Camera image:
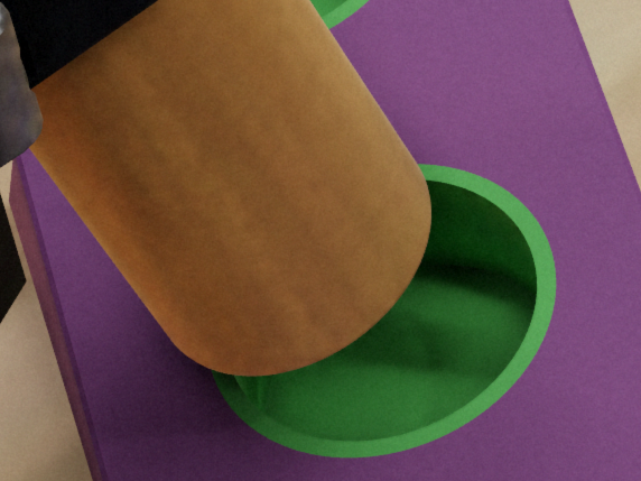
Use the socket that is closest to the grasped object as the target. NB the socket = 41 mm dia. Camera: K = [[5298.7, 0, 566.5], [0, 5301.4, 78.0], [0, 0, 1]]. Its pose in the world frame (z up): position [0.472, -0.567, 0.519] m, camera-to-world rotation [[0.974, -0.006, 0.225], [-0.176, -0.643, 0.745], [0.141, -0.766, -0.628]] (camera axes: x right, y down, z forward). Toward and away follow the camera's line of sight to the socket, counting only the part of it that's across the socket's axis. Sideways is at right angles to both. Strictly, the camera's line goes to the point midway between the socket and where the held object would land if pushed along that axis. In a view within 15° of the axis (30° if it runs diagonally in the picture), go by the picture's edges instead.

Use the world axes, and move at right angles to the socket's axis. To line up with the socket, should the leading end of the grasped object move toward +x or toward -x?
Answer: +x
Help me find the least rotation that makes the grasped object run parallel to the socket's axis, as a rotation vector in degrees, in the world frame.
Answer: [2, 8, 2]
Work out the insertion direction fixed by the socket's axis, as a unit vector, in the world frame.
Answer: [0.39, 0.11, -0.91]
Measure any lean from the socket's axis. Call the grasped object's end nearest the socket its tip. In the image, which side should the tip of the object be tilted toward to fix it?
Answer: Left
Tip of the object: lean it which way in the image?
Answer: Left
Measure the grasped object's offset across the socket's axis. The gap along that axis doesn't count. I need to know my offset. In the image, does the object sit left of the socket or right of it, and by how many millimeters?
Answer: Left of it, 7.0 mm
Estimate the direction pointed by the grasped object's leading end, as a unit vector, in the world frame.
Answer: [0.52, 0.06, -0.85]
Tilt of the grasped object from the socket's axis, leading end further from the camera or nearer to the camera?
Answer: nearer
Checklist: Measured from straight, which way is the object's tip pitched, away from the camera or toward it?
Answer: The tip is pitched 3.9° toward the camera.
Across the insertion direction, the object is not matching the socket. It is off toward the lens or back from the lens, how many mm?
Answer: Back from the lens, 5.3 mm.
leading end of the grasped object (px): (296, 254)
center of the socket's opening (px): (380, 307)
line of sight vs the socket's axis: 40.2 degrees
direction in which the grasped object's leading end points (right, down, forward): [0.38, 0.61, 0.70]
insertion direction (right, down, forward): [0.23, 0.62, 0.75]
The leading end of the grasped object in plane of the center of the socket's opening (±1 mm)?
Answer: no
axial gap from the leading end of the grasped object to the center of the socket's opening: 9.8 mm
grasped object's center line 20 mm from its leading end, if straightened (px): (252, 156)
